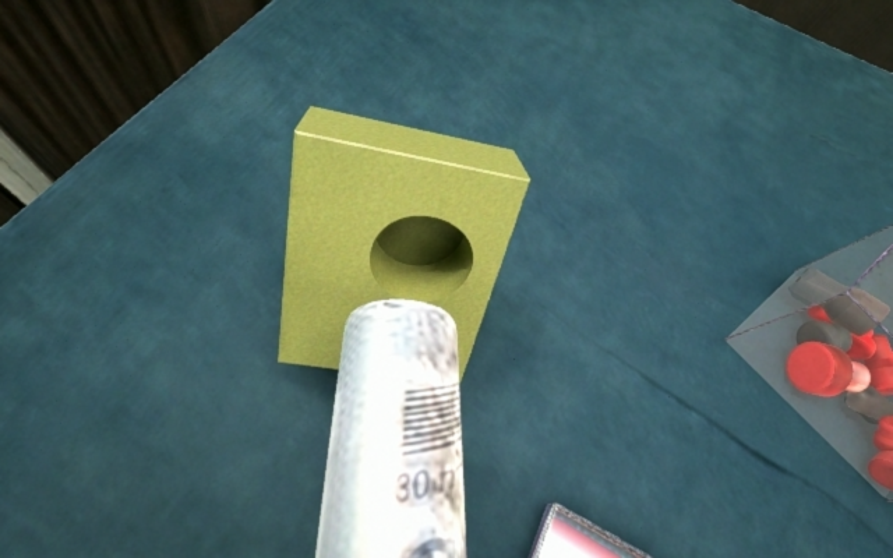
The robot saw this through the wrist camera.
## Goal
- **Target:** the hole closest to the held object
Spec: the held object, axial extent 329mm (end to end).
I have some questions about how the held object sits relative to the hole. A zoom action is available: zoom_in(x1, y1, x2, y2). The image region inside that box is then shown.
zoom_in(180, 148, 590, 558)
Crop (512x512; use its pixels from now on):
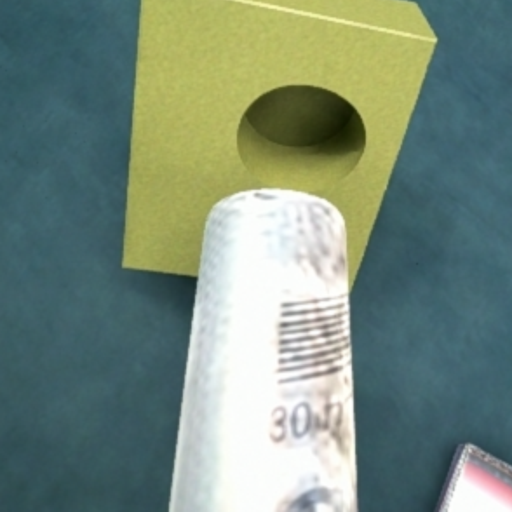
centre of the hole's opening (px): [301, 141]
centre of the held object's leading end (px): [276, 219]
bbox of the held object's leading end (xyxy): [208, 186, 343, 246]
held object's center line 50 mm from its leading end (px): [267, 429]
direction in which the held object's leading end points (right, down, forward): [-0.01, -0.85, 0.53]
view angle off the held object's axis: 63 degrees
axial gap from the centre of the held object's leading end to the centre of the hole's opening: 29.1 mm
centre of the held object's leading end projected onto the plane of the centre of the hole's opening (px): [277, 158]
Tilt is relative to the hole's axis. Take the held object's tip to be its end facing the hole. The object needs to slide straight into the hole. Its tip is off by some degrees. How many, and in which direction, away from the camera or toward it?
25 degrees, toward the camera.
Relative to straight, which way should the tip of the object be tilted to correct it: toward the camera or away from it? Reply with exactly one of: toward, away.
away
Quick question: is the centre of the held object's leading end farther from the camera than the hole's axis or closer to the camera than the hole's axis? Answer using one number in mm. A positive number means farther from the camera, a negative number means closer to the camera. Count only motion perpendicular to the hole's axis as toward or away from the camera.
5.7
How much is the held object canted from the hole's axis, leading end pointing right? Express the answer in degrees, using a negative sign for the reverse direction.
3
